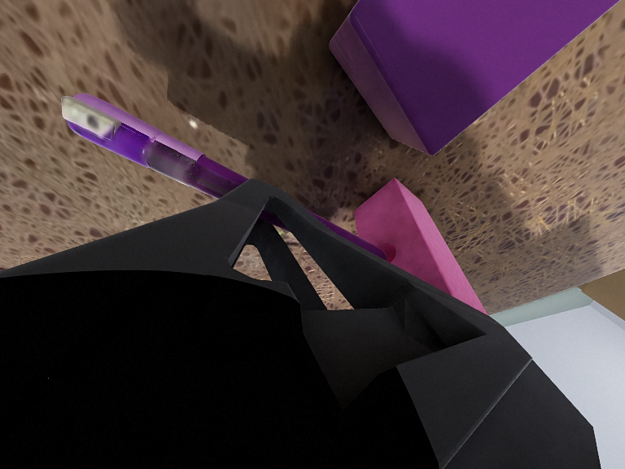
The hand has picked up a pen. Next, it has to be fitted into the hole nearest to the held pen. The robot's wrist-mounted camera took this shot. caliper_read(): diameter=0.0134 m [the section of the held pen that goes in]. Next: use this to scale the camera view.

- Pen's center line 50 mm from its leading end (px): [304, 223]
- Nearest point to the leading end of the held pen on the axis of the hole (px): [382, 253]
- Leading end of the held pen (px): [379, 260]
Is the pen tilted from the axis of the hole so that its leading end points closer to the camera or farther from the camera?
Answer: Closer
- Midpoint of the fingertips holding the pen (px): [258, 201]
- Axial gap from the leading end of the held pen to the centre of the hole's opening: 1.6 mm
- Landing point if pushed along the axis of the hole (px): [380, 261]
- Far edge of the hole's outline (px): [376, 249]
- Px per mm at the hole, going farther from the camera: 1.3
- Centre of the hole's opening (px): [384, 254]
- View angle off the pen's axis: 48 deg
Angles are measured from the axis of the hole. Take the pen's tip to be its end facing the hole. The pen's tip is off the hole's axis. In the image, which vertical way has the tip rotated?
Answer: Up
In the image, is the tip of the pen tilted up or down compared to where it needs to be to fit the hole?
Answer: up
